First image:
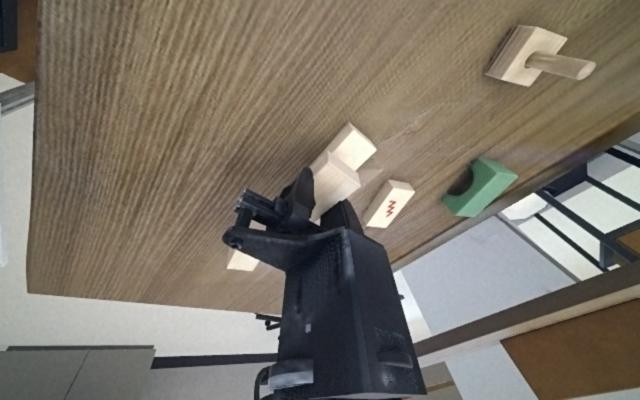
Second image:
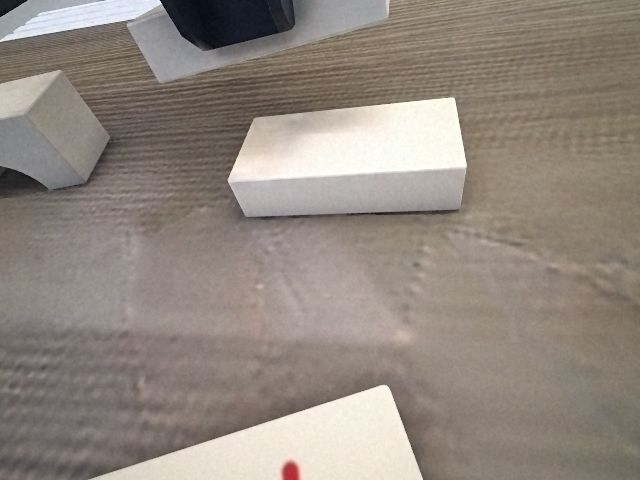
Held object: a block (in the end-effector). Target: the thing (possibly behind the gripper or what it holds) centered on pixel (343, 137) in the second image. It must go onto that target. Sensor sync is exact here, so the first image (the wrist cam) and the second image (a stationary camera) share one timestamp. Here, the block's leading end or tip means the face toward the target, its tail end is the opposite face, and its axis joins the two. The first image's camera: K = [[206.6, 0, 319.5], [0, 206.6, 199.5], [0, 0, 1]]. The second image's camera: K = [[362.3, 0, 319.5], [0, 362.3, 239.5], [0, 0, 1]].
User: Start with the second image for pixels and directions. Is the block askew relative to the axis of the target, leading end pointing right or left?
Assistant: right
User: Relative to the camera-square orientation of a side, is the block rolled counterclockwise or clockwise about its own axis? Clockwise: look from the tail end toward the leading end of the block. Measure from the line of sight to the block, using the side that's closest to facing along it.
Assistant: clockwise
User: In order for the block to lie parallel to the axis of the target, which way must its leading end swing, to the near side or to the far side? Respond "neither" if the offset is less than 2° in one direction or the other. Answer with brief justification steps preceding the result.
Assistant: If it were straight, the block would be seen about 70° from end-on
It's seen about 79° from end-on
Its tail end leans 79 - 70 = 9° to the far side, so its leading end points to the near side
Answer: far side
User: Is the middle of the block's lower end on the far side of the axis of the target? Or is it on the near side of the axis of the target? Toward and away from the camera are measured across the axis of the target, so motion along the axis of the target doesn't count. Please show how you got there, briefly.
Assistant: The second image: leading end at (276, 37), target at (343, 137)
The first image: leading end at (316, 187), target at (340, 167)
Let g be the gap along the axis, d the offset away from the second image's camera, and s the offset to the right in the second image
s ≈ -11.8 mm
In the second image it looks 28.9 mm out along the axis: 0.82 g + 0.57 d + 0.04 s = 28.9
In the first image it looks 6.9 mm out along the axis: 0.62 g - 0.59 d - 0.52 s = 6.9
Solving: g = 21.2 mm, d = 21.0 mm
Answer: far side
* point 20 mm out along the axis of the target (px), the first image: (346, 181)
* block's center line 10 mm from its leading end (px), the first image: (316, 196)
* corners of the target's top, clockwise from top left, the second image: (252, 116), (455, 95), (469, 167), (225, 181)
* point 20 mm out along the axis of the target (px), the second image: (331, 65)
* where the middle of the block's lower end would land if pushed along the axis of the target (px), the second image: (295, 107)
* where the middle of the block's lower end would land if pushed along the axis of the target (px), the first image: (312, 171)
